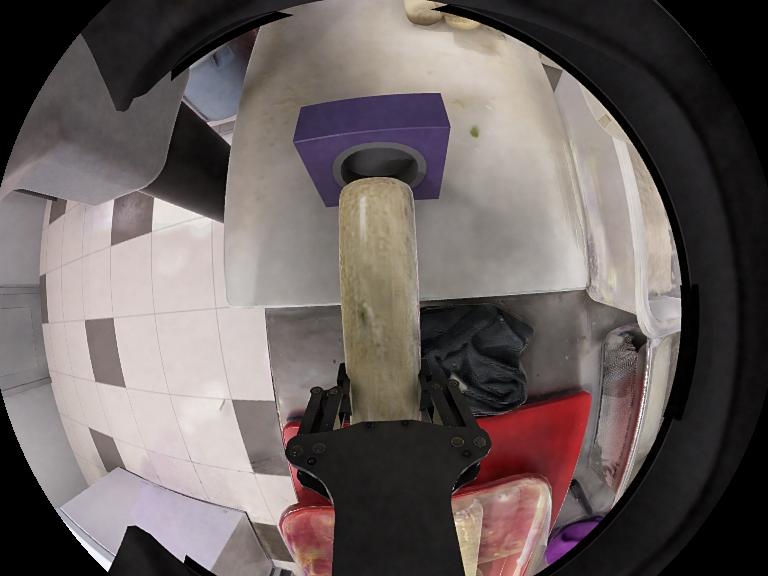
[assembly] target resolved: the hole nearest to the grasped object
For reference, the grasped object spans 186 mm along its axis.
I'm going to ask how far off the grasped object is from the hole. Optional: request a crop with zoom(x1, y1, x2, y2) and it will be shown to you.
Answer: zoom(180, 20, 640, 480)
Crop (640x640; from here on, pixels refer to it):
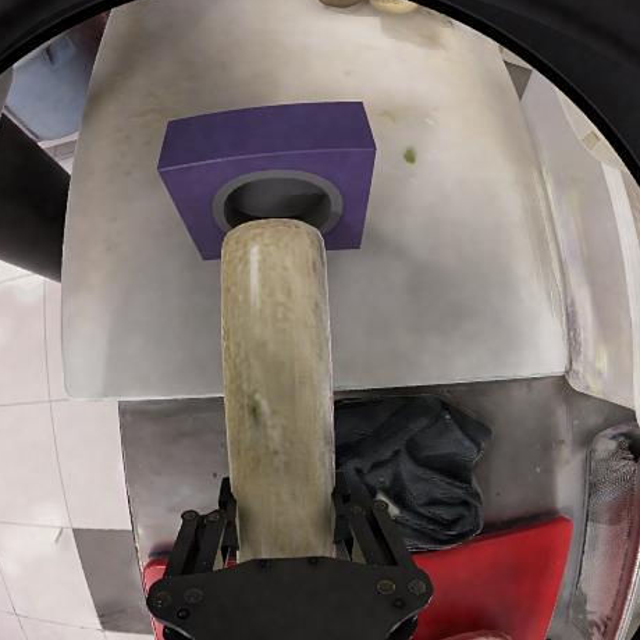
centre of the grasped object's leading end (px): (272, 230)

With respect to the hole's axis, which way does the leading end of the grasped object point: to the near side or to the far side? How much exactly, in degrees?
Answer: 15.1° to the near side

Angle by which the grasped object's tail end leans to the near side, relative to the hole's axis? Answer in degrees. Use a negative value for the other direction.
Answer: -15.1
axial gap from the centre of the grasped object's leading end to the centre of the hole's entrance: 10.4 mm
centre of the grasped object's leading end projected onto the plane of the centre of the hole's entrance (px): (272, 212)
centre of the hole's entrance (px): (277, 211)
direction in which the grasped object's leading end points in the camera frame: [-0.04, -1.00, 0.00]
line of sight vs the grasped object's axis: 68.5°
